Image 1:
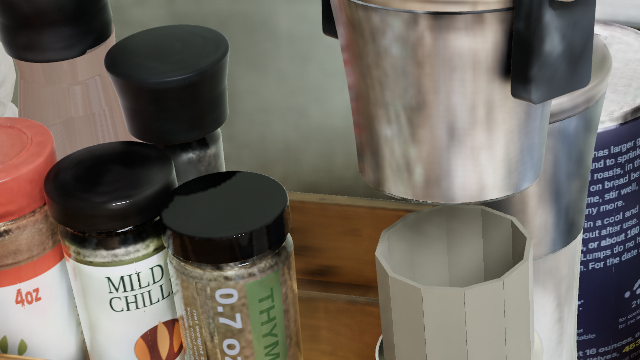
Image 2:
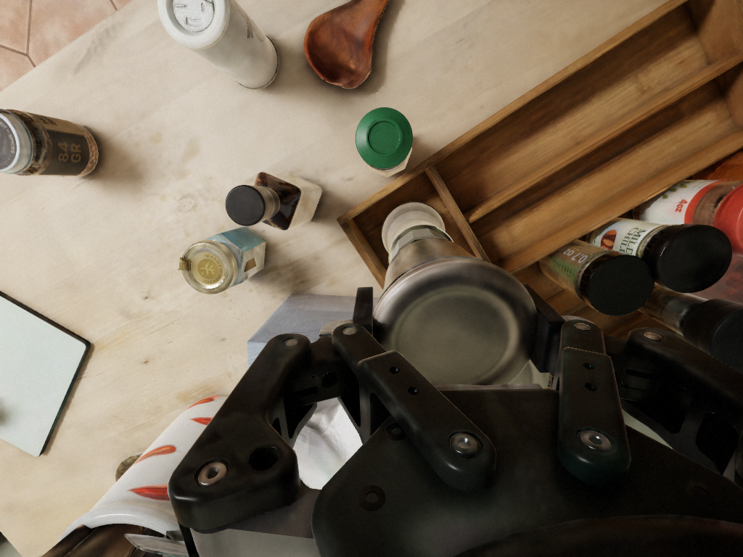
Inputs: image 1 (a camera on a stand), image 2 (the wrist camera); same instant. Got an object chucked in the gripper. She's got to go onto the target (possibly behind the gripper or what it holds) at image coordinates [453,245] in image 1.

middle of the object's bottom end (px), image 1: (450, 167)
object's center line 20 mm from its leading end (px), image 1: (450, 96)
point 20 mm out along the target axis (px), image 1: (450, 182)
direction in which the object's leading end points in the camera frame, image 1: [0.03, 0.92, 0.40]
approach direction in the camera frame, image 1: [0.09, 0.86, 0.51]
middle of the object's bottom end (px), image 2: (430, 281)
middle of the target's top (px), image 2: (427, 270)
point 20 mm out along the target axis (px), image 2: (430, 279)
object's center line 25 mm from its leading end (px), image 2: (438, 301)
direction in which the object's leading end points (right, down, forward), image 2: [0.00, -0.37, 0.93]
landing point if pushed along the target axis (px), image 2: (426, 270)
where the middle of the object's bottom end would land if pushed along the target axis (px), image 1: (454, 246)

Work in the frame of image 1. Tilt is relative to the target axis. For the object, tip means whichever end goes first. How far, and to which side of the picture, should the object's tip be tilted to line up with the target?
3° to the right

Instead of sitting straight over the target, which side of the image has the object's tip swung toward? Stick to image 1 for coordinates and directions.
Left

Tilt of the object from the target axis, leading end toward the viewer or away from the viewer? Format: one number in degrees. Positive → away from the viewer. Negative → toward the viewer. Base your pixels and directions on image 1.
-7

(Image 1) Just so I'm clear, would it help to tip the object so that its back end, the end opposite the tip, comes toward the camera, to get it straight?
Yes

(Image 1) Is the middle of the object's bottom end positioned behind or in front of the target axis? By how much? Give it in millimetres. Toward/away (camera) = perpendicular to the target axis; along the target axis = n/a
0.4 mm in front
